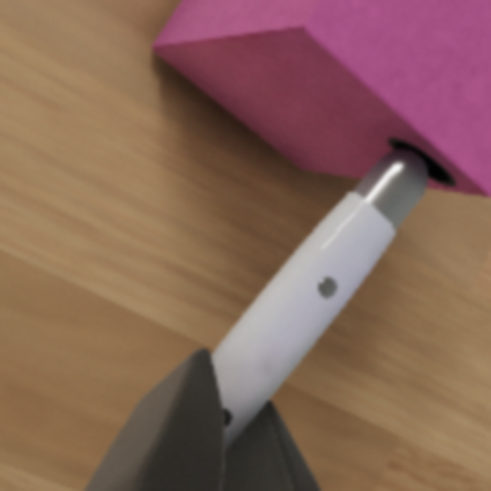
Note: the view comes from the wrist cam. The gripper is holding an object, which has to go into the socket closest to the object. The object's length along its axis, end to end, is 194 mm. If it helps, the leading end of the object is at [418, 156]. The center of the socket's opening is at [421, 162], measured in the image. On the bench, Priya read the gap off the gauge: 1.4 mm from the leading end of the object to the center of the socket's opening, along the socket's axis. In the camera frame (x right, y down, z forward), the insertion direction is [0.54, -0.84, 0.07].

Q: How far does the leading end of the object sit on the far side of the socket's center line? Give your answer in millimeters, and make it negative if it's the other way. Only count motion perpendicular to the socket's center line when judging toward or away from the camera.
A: -7.1

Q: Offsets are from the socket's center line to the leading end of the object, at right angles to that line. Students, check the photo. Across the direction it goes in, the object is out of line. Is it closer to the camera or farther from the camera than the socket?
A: Closer

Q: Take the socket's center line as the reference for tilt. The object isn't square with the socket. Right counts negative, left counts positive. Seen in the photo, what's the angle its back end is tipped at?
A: 7°

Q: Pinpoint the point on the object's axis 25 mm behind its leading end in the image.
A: [342, 249]

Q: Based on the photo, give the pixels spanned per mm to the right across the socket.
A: 4.8

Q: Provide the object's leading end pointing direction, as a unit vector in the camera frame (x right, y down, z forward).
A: [0.63, -0.77, 0.10]

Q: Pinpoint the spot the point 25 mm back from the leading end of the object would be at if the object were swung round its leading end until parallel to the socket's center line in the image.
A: [353, 258]

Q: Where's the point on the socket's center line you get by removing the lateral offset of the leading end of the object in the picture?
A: [418, 167]

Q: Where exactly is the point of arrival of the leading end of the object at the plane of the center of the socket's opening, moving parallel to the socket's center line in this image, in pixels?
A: [421, 150]
